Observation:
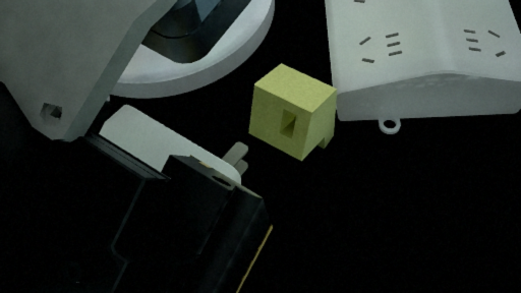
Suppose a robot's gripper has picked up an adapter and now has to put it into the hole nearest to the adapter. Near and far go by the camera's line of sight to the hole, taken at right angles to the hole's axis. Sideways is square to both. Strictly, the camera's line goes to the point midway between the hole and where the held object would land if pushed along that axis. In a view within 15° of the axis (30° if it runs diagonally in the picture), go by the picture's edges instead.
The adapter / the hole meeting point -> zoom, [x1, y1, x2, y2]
[190, 90, 300, 200]
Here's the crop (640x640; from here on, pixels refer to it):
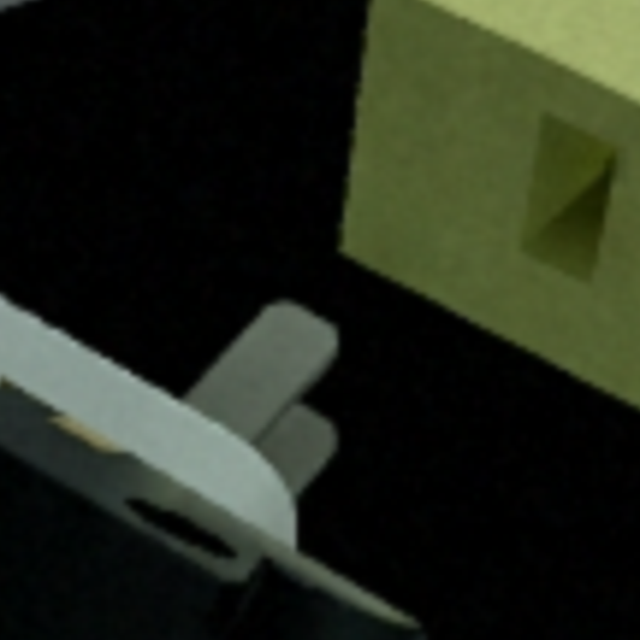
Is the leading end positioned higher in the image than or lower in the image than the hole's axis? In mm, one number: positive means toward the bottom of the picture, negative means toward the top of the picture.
-3.7
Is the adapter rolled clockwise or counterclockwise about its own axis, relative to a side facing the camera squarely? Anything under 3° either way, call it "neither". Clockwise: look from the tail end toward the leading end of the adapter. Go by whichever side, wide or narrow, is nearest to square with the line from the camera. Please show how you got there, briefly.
Across its leading end, its midline runs from (278,350) to (345,388)
Square to the camera, that would run from (281,342) to (343,396)
So it's rolled about 23° counterclockwise
So: counterclockwise
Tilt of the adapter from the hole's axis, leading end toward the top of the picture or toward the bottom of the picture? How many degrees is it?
up, 6°
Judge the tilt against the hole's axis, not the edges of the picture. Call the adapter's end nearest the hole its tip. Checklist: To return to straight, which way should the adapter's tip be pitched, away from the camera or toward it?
The tip should be pitched 10° away from the camera.
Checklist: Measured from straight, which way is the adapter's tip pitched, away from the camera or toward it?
The tip is pitched 10° toward the camera.
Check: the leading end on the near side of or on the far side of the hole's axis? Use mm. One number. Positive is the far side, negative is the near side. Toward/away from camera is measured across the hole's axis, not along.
2.4
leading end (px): (312,369)
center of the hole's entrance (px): (567,199)
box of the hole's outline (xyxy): [518, 109, 619, 287]
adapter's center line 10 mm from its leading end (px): (234,456)
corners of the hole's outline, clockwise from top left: (543,109), (619,147), (591,287), (518,249)
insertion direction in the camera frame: [0.56, -0.51, 0.66]
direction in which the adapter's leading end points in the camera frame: [0.56, -0.65, 0.51]
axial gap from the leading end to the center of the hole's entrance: 30.4 mm
